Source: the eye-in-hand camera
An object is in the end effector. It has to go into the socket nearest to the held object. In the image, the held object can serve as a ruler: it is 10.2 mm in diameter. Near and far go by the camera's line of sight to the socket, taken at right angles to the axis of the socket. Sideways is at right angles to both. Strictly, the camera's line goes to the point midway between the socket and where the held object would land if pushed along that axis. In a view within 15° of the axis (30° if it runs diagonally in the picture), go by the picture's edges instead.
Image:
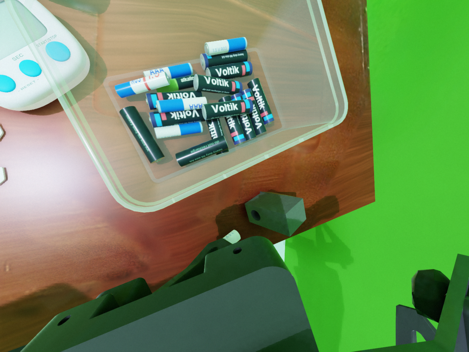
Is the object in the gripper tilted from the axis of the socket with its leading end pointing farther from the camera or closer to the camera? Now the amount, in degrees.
Hard to tell from this view: probably between 14° closer and 16° farther. A closer look or another angle would help.
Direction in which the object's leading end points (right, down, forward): [0.73, -0.37, 0.58]
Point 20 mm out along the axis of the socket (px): [242, 225]
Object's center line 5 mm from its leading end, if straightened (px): [233, 237]
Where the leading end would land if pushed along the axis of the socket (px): [259, 216]
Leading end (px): [237, 234]
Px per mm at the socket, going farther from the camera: 0.5
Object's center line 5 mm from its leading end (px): [233, 237]
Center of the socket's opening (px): [255, 215]
